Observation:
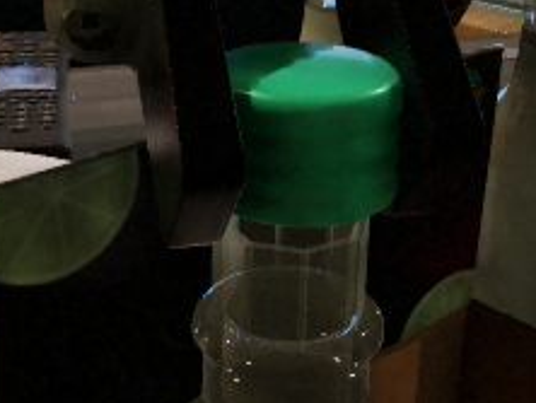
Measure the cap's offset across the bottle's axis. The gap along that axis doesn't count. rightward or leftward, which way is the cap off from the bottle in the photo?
rightward

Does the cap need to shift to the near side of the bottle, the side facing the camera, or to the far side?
near

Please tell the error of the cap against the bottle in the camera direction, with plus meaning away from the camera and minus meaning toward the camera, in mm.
+3.8 mm

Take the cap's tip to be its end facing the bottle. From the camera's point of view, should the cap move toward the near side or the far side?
Toward the near side.
